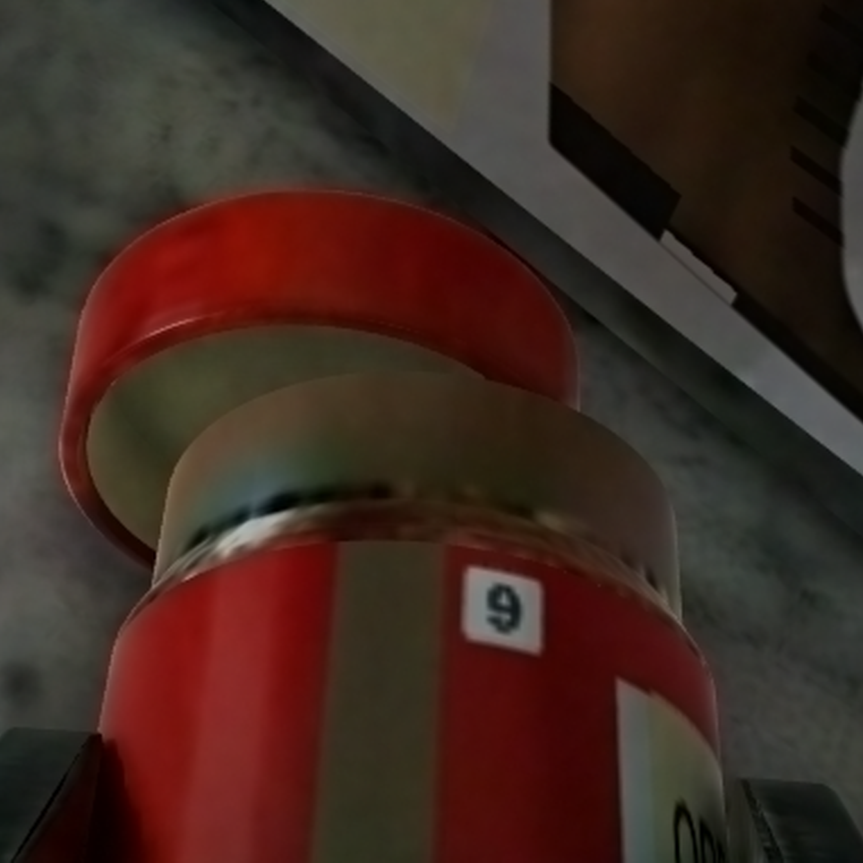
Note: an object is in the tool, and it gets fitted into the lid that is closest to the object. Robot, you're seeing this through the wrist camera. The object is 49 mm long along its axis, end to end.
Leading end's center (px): (419, 530)
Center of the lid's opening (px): (318, 483)
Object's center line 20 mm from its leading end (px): (406, 770)
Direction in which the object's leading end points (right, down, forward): [0.06, -0.69, 0.72]
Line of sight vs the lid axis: 55 degrees
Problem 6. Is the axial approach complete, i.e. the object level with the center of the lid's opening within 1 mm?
No
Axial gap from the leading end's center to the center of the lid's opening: 0.64 cm
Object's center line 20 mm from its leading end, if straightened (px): (410, 769)
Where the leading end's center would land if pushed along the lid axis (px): (421, 464)
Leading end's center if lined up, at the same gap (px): (312, 549)
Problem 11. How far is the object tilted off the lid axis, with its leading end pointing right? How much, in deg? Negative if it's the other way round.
+1
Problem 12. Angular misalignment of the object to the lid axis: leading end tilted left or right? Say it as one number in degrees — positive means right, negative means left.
+1
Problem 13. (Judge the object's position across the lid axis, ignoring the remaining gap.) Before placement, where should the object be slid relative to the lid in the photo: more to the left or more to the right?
It should be slid more to the left.
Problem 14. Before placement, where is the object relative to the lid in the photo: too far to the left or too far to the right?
It's too far to the right.
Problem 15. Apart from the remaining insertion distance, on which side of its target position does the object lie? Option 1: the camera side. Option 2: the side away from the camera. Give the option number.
1
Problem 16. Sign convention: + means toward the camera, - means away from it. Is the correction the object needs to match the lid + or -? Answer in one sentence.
The correction is -.
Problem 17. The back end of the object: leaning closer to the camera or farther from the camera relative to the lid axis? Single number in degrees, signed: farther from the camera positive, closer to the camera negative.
+1
